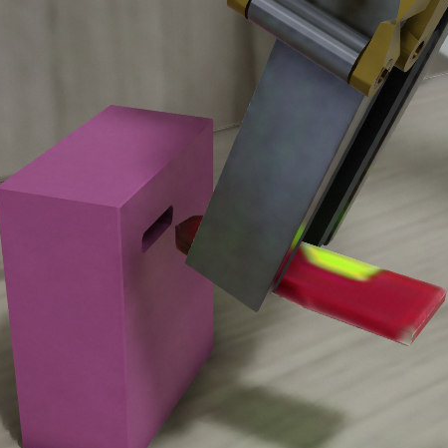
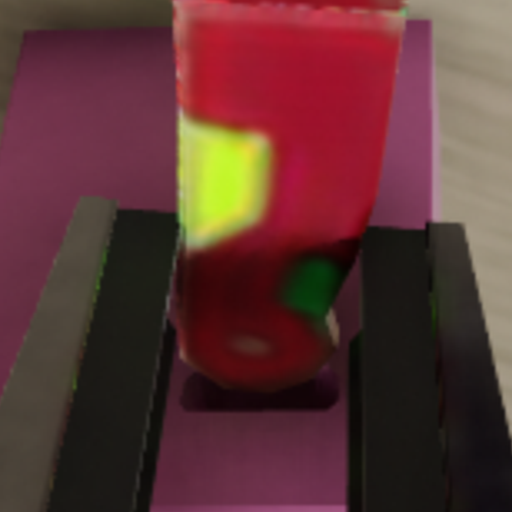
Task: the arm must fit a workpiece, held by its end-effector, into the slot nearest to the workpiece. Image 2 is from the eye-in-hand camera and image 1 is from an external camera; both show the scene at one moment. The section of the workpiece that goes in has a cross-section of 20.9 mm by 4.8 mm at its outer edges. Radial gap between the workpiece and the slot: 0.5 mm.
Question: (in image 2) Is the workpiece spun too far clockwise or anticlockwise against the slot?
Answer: anticlockwise

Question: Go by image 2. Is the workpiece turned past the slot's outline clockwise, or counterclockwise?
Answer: counterclockwise

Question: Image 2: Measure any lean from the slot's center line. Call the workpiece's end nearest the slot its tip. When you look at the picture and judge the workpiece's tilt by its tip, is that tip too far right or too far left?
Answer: The tip is too far left.

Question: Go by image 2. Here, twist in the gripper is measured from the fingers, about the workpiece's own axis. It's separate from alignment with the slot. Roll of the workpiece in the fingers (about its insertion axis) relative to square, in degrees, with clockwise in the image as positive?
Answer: -2°

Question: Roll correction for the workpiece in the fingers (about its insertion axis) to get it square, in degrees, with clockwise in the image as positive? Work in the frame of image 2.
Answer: 2°

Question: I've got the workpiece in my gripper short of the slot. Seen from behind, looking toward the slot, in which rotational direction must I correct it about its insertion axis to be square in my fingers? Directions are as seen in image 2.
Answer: Clockwise

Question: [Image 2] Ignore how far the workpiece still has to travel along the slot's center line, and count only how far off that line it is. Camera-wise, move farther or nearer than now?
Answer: Farther

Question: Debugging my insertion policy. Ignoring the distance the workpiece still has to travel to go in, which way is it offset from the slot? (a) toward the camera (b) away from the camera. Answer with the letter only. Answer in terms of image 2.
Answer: a

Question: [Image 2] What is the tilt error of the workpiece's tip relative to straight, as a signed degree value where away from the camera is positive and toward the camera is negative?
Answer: -2°

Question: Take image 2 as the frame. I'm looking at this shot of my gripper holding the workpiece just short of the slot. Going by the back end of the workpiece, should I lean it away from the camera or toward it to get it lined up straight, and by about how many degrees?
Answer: Toward the camera, 2°
